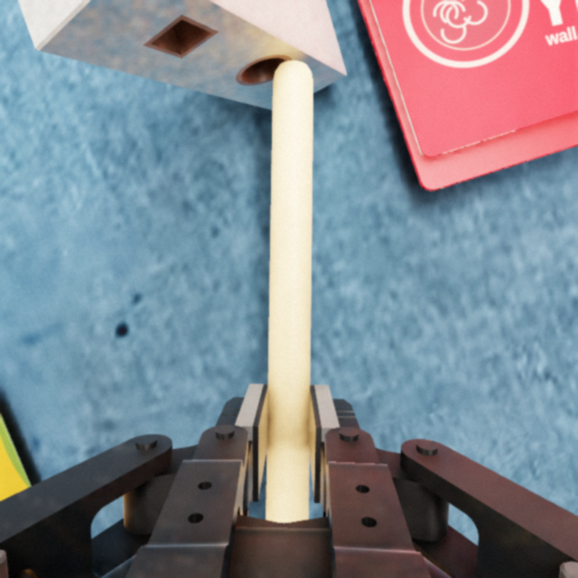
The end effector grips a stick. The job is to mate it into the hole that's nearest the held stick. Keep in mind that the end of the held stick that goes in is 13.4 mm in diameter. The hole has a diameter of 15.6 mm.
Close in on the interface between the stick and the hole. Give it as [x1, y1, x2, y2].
[160, 0, 400, 240]
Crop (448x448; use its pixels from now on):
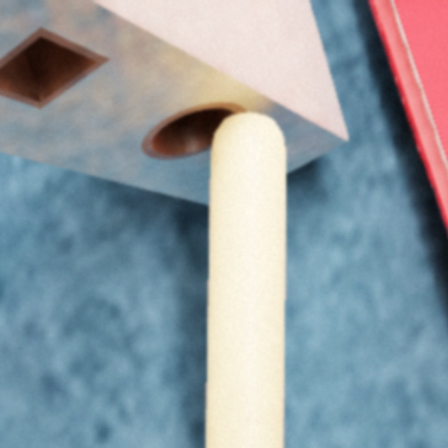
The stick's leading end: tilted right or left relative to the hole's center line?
Right
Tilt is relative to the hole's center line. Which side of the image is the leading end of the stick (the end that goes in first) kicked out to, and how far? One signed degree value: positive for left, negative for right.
-18°
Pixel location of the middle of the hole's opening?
(194, 132)
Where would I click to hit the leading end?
(248, 117)
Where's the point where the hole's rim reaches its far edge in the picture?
(200, 148)
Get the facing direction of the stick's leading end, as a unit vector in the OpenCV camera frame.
[0.01, -0.99, -0.11]
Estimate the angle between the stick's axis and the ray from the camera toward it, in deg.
68°
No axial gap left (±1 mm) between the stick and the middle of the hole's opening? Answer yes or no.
Yes
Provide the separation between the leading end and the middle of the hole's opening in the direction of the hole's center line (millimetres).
0.8 mm
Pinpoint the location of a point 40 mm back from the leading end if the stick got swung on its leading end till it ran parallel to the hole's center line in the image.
(315, 341)
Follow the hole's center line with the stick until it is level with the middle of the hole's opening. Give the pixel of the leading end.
(247, 112)
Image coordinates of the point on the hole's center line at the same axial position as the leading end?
(195, 137)
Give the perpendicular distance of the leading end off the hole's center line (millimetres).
9.8 mm
